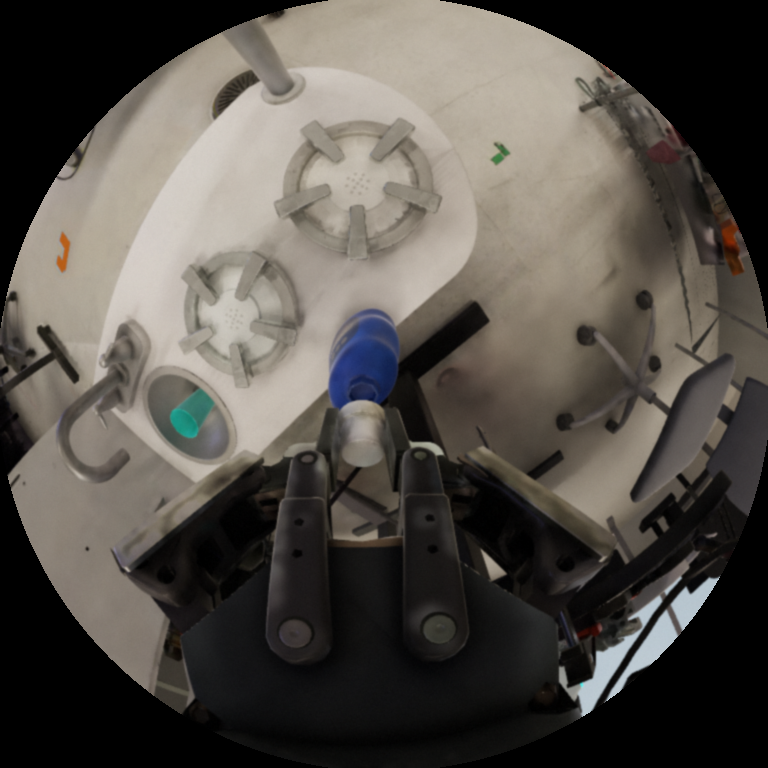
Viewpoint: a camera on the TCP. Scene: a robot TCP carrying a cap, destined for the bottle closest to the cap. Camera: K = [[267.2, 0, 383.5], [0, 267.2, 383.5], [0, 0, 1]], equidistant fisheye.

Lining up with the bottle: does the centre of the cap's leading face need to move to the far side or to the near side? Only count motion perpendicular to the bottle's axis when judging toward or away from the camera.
Far side

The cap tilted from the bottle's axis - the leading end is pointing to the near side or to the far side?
Near side

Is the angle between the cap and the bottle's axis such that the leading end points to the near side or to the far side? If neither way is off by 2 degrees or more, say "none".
Near side

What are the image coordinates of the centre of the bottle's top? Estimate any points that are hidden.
(362,395)

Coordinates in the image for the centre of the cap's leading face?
(362,418)

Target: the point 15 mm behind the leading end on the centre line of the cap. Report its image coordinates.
(362,440)

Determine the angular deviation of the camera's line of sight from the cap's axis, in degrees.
42.7

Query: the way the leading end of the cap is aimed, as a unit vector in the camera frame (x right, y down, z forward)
[-0.07, -0.58, 0.81]

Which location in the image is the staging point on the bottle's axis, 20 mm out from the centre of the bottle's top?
(362,414)

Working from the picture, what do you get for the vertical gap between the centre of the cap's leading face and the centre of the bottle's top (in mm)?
32

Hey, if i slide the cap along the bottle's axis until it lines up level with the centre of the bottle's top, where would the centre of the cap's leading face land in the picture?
(362,387)
